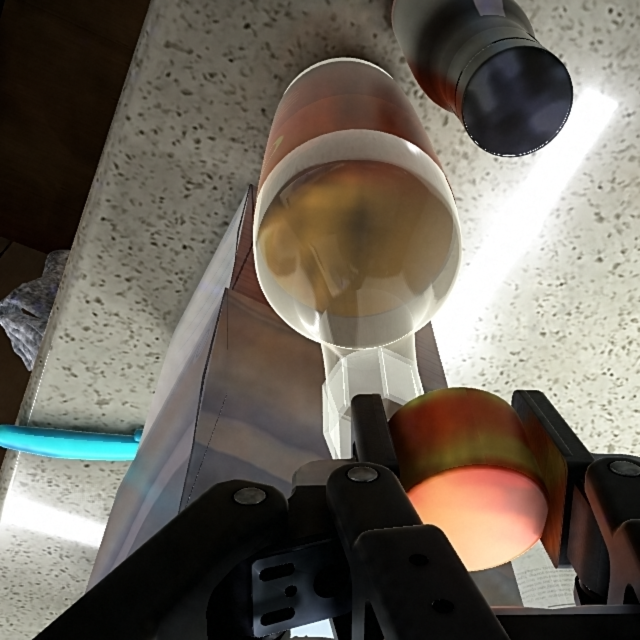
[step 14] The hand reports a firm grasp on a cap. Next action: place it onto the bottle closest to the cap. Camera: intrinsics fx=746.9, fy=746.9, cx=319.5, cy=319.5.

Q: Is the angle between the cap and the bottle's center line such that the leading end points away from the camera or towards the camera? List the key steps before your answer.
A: If it were straight, the cap would be seen about 41° from end-on
It's seen about 45° from end-on
Its rear end leans 45 - 41 = 4° away from the camera, so its leading end points towards the camera
Answer: towards
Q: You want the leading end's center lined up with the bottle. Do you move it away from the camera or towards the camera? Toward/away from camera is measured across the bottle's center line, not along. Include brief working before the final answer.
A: Leading end at (450, 439), bottle at (378, 437)
Gap along the axis ≈ 8.6 mm
Pushed straight on, it lands at (444, 414)
Its miss has a component of 12.4 px towards the camera
Scale that way ≈ 3.42 px/mm
Offset = 12.4 / 3.42 = 3.6 mm
Answer: away
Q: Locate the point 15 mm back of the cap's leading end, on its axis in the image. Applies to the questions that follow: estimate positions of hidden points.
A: (463, 492)
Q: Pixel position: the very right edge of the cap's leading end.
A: (522, 428)
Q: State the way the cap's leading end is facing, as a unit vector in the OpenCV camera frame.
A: [-0.02, -0.57, 0.82]
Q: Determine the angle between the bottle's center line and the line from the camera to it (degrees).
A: 40
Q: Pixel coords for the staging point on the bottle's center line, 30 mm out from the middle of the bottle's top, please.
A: (390, 537)
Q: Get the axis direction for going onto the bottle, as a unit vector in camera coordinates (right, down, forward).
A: [-0.01, -0.51, 0.86]
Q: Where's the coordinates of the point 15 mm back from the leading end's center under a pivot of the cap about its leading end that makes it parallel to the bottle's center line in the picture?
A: (462, 488)
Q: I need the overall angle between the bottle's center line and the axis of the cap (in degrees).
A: 4
